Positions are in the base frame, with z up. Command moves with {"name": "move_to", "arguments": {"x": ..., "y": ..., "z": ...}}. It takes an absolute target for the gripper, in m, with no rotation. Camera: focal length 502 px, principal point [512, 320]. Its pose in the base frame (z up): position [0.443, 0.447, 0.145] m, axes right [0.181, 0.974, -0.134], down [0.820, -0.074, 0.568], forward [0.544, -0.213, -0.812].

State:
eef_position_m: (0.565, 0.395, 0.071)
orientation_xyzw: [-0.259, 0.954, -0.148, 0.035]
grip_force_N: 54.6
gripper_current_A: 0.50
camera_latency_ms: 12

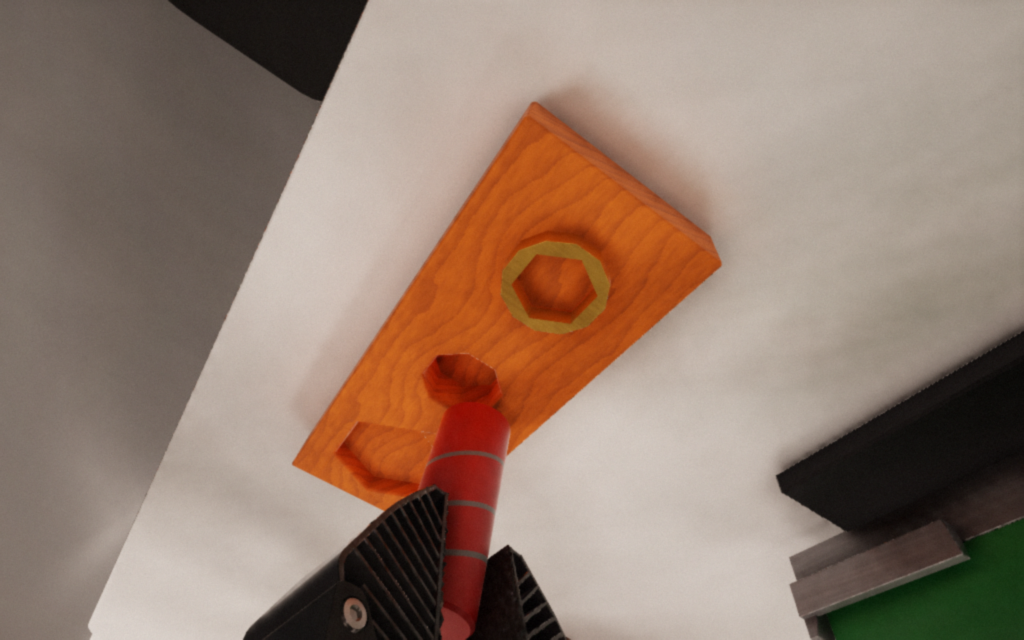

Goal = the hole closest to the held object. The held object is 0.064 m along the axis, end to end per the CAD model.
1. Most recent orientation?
[-0.259, 0.954, -0.148, 0.035]
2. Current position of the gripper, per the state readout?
(0.565, 0.395, 0.071)
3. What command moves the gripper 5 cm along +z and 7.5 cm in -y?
{"name": "move_to", "arguments": {"x": 0.565, "y": 0.320, "z": 0.121}}
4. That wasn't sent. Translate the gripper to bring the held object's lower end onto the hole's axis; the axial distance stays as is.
{"name": "move_to", "arguments": {"x": 0.554, "y": 0.391, "z": 0.071}}
